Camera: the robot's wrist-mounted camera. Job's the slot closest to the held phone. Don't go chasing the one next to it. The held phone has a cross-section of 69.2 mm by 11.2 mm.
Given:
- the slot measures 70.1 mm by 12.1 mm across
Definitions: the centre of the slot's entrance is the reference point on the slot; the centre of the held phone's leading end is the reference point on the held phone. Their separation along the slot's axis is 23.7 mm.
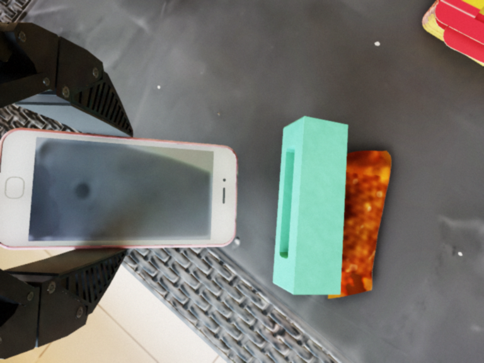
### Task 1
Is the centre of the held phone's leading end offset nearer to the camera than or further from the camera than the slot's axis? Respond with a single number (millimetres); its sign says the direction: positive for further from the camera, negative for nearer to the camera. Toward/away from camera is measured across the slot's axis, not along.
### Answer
32

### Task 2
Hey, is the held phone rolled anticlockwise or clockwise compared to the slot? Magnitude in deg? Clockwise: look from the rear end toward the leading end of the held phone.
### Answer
clockwise, 1°

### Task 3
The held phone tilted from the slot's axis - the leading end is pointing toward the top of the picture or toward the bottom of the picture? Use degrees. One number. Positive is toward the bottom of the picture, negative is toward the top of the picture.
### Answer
-4

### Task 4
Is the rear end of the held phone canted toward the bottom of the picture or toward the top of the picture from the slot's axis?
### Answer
down

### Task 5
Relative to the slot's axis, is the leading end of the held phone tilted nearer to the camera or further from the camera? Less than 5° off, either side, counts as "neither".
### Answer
neither

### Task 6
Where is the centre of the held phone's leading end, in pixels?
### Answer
(235, 196)

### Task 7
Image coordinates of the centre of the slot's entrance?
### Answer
(287, 200)

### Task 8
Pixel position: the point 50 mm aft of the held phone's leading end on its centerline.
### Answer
(162, 193)

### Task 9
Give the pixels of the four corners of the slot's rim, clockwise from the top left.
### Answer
(286, 147), (295, 144), (287, 259), (279, 256)

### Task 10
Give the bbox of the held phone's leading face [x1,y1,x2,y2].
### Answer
[232, 154, 239, 238]

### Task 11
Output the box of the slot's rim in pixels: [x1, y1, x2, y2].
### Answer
[279, 144, 295, 259]

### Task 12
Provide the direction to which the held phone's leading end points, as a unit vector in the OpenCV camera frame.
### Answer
[0.95, 0.05, 0.30]

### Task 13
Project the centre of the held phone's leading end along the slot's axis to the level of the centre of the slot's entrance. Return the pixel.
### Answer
(266, 199)
